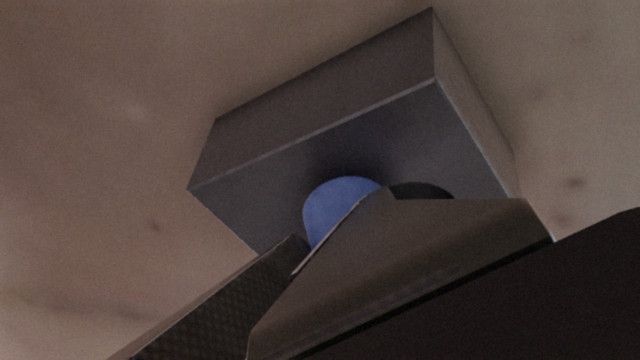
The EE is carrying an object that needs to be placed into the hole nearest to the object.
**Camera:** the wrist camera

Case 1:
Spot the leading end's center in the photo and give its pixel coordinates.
[346, 210]

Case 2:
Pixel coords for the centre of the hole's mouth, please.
[414, 214]

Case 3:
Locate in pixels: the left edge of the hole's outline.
[369, 211]

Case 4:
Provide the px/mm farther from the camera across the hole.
2.9

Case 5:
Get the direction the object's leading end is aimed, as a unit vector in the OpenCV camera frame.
[-0.10, -0.60, 0.79]

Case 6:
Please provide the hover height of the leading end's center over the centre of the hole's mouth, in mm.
4.7 mm

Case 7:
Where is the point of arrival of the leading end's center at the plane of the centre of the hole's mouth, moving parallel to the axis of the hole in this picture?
[348, 195]

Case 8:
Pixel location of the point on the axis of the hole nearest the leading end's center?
[414, 229]

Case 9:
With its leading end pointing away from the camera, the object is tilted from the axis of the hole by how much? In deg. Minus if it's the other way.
7

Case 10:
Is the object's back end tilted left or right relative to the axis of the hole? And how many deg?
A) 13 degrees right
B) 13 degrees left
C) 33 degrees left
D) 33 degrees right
A

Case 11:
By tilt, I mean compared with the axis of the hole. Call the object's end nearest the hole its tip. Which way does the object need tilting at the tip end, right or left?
Right

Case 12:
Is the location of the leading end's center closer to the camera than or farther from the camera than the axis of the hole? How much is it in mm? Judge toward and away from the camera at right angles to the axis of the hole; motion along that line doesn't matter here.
closer, 4.8 mm

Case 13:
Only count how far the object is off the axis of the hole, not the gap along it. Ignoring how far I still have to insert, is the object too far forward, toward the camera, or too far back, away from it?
It's too far forward.

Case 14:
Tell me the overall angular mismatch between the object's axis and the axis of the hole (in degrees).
15 degrees
